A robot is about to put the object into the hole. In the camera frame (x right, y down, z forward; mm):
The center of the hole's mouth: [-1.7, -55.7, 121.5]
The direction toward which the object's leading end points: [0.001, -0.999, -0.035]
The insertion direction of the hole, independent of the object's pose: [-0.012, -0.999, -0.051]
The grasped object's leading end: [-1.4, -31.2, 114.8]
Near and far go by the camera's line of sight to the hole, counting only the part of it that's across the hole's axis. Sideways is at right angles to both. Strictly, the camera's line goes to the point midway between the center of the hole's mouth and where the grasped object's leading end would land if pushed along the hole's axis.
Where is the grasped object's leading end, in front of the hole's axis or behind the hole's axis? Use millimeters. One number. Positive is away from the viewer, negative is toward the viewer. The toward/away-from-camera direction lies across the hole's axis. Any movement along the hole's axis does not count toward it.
-8.0

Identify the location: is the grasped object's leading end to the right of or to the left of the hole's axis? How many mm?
0.0 mm

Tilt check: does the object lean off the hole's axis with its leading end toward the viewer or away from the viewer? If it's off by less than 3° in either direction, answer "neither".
neither

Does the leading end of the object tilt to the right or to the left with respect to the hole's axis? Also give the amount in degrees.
right, 1°
